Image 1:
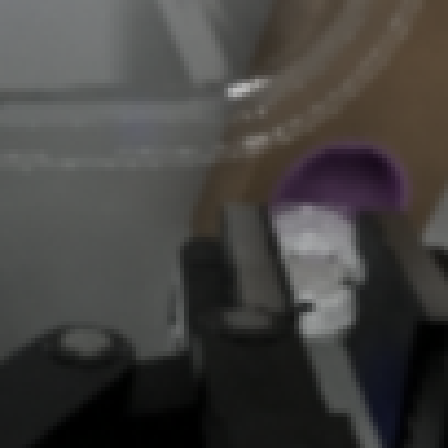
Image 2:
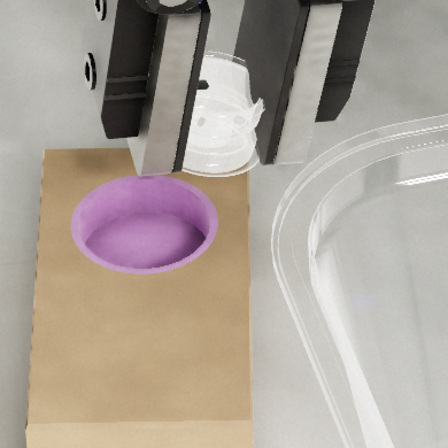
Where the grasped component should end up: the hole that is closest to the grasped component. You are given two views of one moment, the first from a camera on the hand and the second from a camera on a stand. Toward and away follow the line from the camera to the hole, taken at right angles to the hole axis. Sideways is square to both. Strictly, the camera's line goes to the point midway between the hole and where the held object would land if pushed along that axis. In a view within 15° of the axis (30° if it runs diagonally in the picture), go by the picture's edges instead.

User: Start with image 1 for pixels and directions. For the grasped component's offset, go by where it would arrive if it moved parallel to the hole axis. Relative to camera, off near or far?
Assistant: Near

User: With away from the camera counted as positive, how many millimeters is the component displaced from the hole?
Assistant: -6.3 mm

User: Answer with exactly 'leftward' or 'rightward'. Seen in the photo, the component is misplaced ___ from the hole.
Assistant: leftward

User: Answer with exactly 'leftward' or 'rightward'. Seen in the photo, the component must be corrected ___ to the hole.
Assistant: rightward

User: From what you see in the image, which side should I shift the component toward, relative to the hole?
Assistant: The right

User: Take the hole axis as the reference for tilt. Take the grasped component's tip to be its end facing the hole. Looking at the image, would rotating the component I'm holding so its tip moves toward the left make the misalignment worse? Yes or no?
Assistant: No

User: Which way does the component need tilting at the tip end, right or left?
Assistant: Left
